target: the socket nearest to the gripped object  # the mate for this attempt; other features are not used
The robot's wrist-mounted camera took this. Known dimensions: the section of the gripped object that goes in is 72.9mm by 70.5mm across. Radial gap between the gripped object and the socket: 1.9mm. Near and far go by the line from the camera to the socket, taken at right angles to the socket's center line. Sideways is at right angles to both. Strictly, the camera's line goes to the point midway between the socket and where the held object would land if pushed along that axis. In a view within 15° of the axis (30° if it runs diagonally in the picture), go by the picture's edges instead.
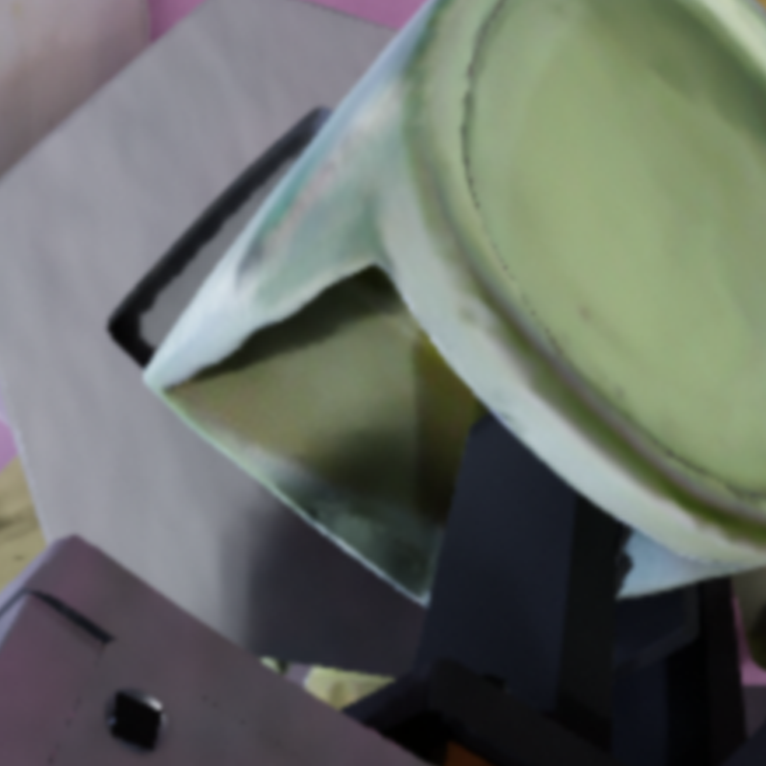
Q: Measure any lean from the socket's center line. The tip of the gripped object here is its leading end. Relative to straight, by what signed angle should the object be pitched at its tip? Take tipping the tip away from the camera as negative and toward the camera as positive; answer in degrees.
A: -15.8°

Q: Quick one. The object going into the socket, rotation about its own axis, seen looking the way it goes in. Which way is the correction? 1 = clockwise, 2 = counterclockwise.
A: 1

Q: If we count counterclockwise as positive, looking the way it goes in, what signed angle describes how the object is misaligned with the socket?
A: 5.4°

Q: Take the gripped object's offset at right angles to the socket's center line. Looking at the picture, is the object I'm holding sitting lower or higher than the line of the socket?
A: lower

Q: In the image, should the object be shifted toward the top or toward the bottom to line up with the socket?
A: Toward the top

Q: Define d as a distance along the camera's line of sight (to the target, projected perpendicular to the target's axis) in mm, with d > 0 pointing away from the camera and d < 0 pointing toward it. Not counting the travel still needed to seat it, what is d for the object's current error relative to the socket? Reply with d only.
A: -8.1

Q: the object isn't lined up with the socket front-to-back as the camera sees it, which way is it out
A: forward, toward the camera

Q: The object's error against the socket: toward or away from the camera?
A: Toward
